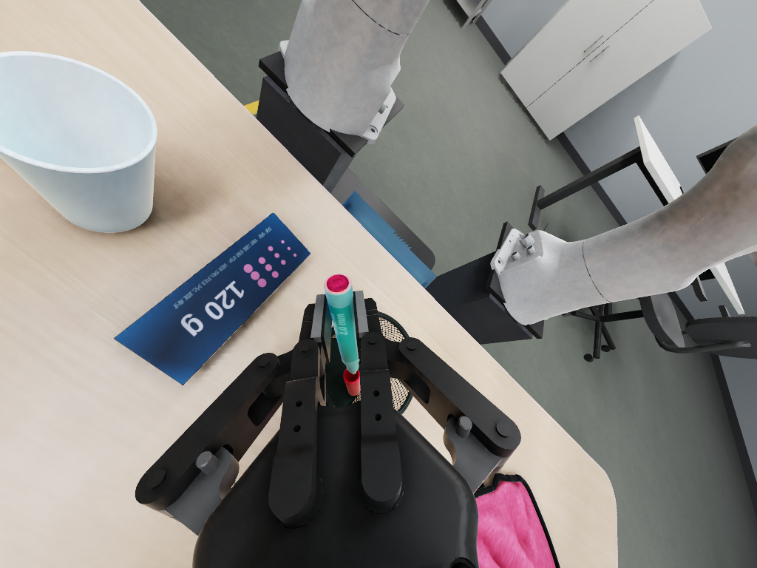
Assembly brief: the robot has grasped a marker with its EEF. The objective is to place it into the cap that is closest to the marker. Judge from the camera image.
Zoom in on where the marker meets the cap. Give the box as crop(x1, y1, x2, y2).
crop(300, 330, 400, 430)
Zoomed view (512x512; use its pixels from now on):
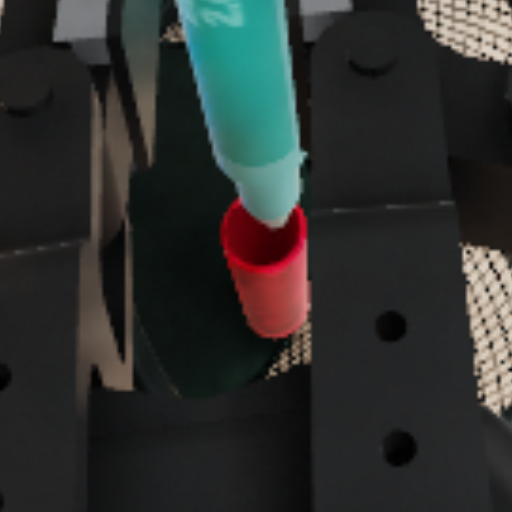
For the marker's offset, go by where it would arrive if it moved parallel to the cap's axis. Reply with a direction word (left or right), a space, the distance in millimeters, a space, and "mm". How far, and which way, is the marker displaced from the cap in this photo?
right 2.6 mm
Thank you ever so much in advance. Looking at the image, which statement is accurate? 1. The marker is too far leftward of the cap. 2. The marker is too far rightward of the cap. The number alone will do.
2
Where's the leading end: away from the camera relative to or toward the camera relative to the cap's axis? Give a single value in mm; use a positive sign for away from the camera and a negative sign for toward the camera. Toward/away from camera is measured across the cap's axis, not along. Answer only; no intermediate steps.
-1.6
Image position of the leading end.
[275, 221]
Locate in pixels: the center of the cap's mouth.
[263, 229]
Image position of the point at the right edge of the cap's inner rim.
[299, 221]
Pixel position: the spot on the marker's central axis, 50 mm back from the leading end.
[254, 102]
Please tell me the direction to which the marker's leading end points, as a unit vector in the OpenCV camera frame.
[0.00, 0.64, 0.77]
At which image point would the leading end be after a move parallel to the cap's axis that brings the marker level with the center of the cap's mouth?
[277, 234]
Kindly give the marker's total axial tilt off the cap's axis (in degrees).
1 deg
